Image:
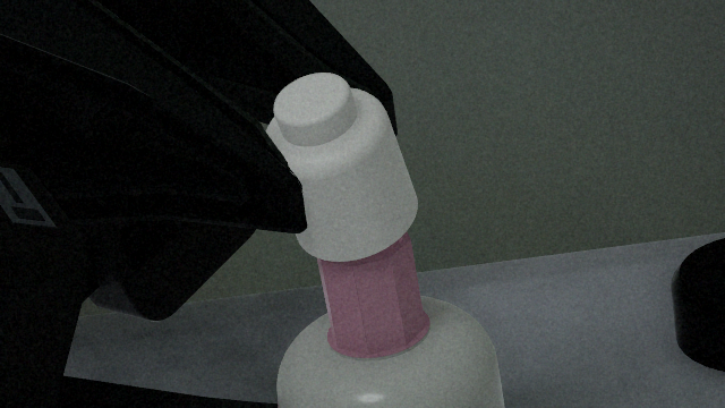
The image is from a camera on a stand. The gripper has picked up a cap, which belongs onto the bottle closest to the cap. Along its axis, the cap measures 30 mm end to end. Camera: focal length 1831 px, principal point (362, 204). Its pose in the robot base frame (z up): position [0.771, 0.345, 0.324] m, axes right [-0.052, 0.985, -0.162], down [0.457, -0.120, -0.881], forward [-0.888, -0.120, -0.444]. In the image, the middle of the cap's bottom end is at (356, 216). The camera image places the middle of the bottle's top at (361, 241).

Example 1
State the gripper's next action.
Swing the cap's top 8 deg right and 14 deg to the far side, pivoting on its leading end. Then guide it straight on.
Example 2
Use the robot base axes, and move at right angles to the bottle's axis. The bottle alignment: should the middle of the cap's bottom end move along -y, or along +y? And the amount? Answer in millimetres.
0 mm
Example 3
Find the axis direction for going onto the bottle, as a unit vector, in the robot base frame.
[0.00, 0.00, -1.00]
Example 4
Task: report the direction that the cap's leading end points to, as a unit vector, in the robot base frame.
[-0.25, 0.11, -0.96]
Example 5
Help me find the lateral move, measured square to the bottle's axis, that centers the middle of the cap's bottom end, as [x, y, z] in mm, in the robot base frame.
[0.1, 0.1, 0.0]
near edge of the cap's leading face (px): (366, 257)
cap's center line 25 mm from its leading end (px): (317, 115)
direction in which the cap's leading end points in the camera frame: [0.27, 0.72, 0.64]
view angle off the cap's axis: 50 deg
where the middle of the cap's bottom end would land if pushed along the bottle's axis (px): (361, 240)
